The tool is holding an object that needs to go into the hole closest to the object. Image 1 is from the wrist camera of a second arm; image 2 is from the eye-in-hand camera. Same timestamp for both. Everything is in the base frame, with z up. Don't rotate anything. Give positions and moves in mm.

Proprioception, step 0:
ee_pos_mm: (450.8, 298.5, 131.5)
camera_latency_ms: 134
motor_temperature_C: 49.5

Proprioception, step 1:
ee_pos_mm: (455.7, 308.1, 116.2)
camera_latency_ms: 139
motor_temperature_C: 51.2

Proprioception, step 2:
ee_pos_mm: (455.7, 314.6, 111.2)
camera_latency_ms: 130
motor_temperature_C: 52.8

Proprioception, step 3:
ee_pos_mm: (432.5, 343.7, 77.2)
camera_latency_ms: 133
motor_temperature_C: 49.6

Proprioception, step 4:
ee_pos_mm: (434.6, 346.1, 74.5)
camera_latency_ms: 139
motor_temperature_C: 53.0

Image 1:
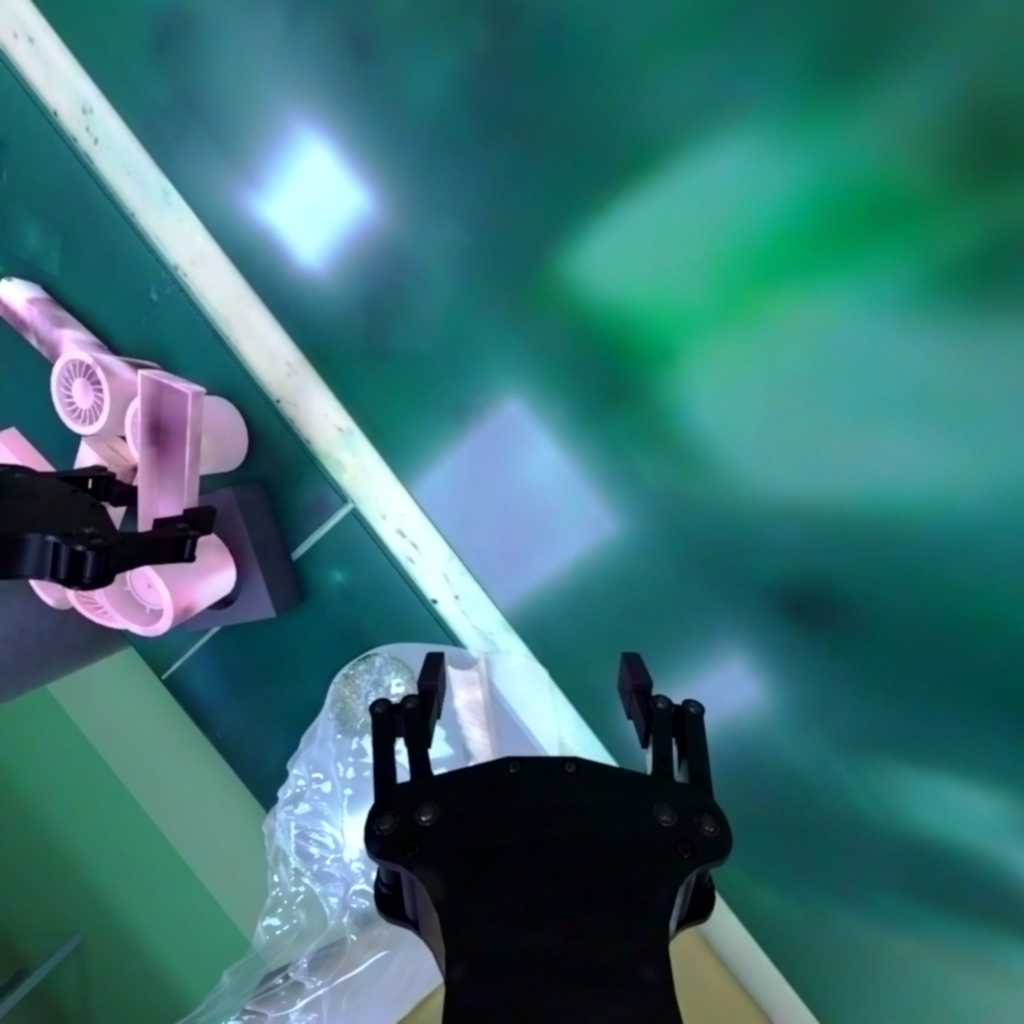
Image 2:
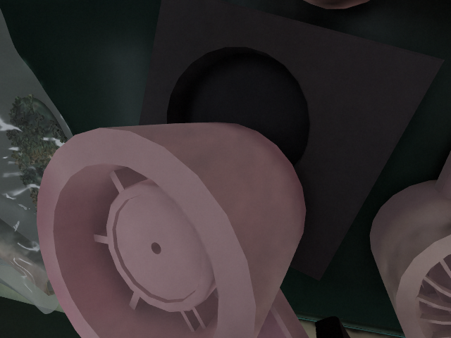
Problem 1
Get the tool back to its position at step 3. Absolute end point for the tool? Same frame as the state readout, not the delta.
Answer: (432.5, 343.7, 77.2)
